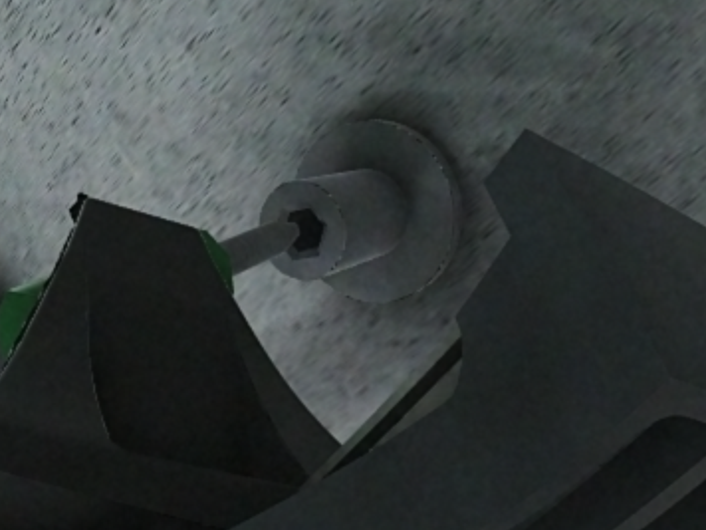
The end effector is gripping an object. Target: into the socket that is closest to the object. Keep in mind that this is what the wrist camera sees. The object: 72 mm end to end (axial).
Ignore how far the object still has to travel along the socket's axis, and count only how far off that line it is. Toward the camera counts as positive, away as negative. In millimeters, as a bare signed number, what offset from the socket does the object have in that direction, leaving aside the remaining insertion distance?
1.9
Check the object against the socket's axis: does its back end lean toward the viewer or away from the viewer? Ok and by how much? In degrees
Away, 4 degrees
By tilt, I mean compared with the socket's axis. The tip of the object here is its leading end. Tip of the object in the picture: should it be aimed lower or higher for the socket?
lower
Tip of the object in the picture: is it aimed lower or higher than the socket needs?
higher
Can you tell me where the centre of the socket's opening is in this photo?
(300, 231)
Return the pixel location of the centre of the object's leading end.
(294, 229)
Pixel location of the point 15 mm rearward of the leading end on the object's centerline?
(252, 247)
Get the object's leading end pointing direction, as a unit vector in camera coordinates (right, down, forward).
[0.68, -0.26, 0.69]
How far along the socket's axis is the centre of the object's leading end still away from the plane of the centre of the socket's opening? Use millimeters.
5.5 mm
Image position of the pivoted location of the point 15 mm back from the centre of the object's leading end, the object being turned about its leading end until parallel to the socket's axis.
(255, 240)
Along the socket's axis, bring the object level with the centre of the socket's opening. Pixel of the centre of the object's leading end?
(307, 226)
